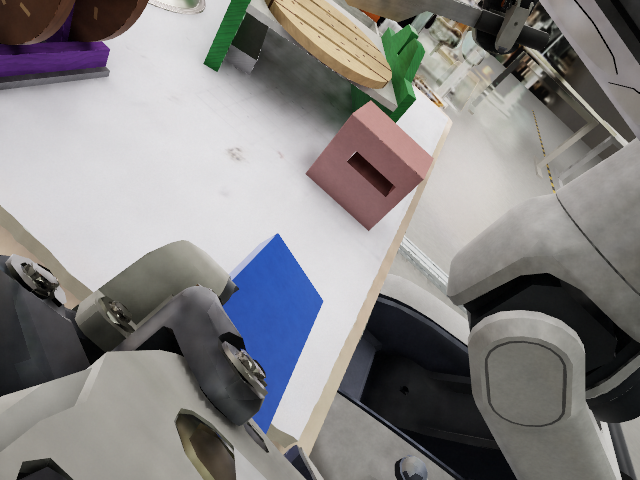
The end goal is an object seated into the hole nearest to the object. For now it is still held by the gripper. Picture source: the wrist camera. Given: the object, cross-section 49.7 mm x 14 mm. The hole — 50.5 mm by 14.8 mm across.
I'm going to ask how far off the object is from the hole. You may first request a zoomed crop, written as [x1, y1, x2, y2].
[140, 60, 460, 380]
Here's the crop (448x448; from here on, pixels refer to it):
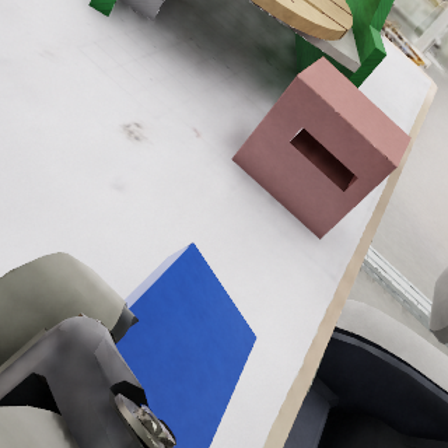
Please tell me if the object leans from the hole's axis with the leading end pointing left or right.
left
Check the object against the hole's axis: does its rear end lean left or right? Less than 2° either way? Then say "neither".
right
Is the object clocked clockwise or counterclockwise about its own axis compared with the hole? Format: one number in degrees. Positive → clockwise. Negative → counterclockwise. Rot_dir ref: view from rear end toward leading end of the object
17
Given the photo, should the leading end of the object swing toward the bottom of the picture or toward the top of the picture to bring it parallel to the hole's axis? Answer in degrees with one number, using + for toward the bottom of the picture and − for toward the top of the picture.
-10
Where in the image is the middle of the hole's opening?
(323, 160)
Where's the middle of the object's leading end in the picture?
(213, 297)
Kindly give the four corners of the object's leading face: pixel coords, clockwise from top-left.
(167, 256), (193, 241), (257, 337), (231, 350)
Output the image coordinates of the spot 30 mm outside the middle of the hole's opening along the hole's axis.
(310, 176)
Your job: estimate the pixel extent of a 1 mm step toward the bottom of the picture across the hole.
1.4
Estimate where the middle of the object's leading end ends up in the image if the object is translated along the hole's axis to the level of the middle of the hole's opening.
(323, 159)
